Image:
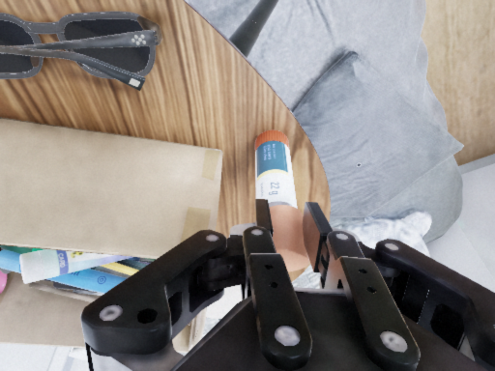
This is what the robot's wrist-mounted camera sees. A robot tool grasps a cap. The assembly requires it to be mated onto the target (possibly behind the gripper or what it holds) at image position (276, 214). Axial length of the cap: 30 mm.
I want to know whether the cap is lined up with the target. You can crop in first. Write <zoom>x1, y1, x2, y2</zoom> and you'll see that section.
<zoom>210, 160, 340, 290</zoom>
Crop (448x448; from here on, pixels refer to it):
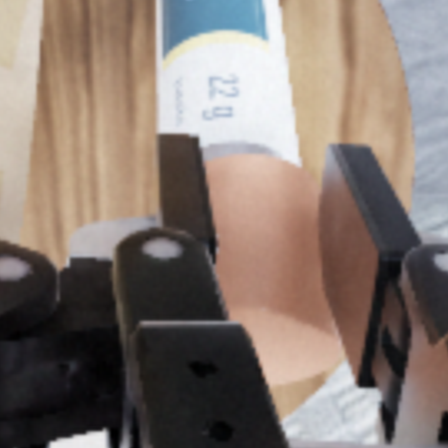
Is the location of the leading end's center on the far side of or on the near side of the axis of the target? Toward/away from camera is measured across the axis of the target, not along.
Near side
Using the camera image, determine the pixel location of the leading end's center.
[243, 202]
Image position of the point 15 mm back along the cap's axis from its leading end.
[248, 274]
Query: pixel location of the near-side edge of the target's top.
[226, 141]
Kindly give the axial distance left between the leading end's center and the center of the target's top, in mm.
8 mm
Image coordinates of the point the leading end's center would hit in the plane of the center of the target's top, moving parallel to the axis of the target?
[240, 165]
